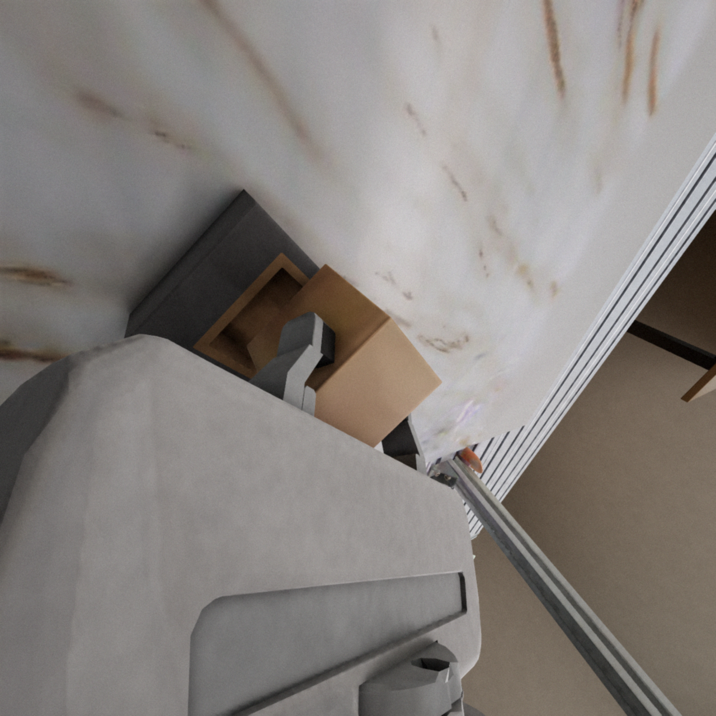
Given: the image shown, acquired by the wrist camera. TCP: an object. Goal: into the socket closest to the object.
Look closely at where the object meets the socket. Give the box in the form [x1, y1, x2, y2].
[70, 170, 380, 480]
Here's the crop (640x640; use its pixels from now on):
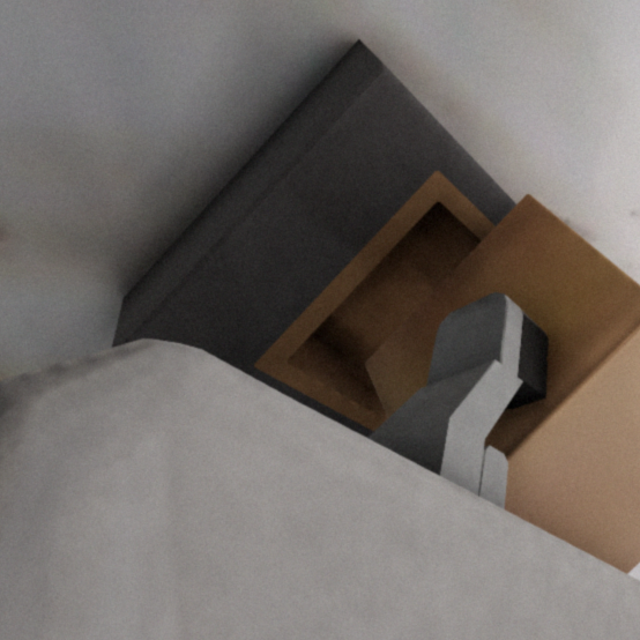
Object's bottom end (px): (517, 342)
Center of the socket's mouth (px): (441, 343)
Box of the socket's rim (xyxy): [281, 200, 573, 452]
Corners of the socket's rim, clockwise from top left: (438, 200), (573, 326), (444, 452), (281, 362)
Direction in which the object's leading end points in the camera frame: [-0.46, -0.54, 0.70]
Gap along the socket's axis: 20.9 mm
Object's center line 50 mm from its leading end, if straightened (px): (592, 455)
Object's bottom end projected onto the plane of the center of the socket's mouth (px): (494, 307)
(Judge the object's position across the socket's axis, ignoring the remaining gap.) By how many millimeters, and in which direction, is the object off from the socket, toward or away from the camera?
2.0 mm toward the camera
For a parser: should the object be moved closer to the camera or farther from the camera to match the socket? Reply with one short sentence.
It should be moved farther from the camera.
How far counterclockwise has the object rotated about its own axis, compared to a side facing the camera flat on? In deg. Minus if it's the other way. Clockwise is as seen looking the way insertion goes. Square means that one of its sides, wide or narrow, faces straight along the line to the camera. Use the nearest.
9
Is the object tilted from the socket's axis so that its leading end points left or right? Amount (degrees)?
Left, 2°
